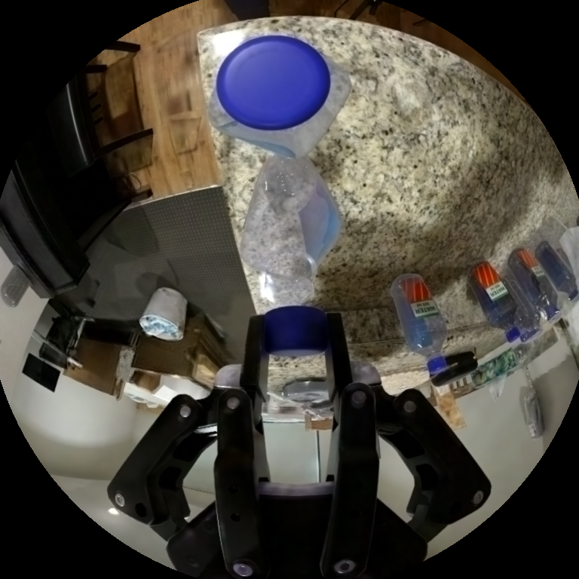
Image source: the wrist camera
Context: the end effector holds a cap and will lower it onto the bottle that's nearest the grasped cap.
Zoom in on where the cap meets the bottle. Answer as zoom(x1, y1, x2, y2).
zoom(220, 230, 360, 370)
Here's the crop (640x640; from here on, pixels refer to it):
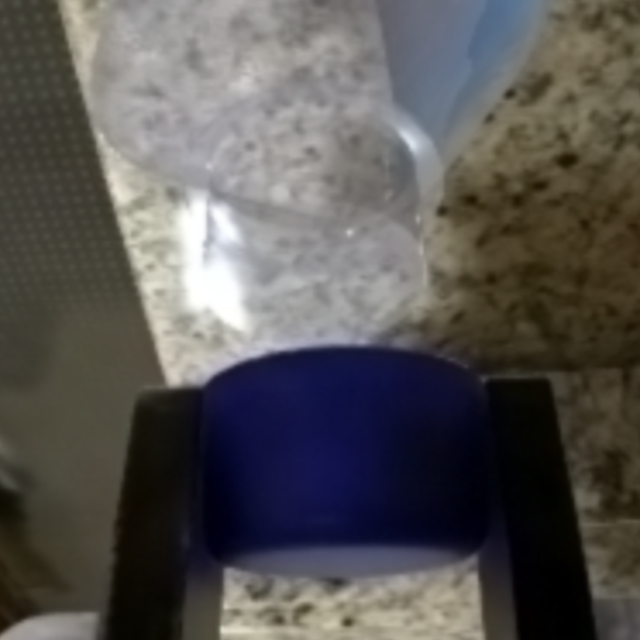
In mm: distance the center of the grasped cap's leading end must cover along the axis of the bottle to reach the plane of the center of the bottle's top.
12.7 mm
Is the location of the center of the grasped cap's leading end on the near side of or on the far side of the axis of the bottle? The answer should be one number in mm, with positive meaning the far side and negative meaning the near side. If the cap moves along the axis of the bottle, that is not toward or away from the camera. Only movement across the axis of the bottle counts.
+4.4
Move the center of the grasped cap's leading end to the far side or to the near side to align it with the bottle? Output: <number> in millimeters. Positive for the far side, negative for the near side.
-4.4
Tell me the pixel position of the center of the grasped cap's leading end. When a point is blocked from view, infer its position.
(342, 395)
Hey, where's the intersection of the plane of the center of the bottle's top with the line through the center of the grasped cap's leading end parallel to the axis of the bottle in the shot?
(338, 303)
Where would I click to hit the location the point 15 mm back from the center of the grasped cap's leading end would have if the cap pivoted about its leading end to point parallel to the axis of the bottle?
(346, 520)
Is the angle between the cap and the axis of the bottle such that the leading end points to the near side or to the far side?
near side
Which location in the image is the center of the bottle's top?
(314, 279)
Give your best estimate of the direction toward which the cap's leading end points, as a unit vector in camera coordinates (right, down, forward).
[-0.02, -0.90, 0.43]
